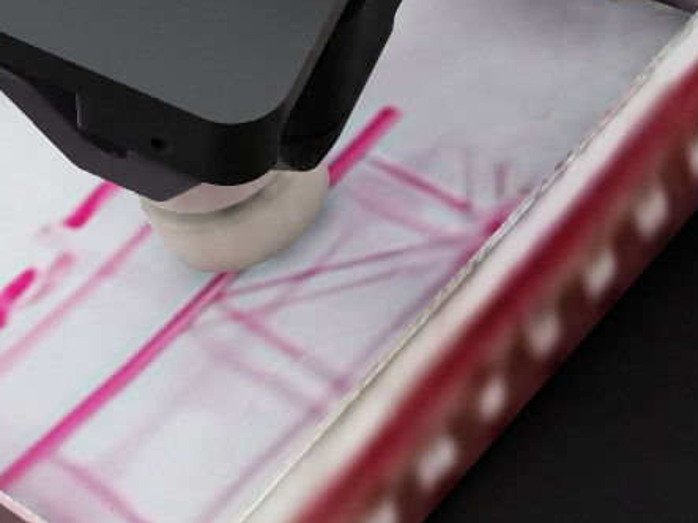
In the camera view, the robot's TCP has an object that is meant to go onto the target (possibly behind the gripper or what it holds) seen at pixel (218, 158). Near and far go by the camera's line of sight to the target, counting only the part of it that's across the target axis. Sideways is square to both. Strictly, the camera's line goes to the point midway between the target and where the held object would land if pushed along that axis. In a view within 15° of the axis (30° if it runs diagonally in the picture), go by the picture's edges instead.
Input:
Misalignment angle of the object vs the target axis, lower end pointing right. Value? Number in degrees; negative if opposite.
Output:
-5.6

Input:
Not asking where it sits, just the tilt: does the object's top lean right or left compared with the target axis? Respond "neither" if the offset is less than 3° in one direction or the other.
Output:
Right

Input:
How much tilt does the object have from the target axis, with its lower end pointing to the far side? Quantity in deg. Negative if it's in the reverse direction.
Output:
16.1

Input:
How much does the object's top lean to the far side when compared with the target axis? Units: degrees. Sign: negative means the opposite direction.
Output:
-16.1

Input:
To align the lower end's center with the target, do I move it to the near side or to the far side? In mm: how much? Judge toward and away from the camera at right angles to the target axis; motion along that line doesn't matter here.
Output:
1.1 mm to the far side

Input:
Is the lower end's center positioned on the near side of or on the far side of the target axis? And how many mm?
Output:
1.1 mm to the near side
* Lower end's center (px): (204, 136)
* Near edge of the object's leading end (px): (242, 203)
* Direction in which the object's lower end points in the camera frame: [0.15, 0.51, 0.85]
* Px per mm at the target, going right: 7.0
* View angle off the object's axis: 36.2°
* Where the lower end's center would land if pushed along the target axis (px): (220, 162)
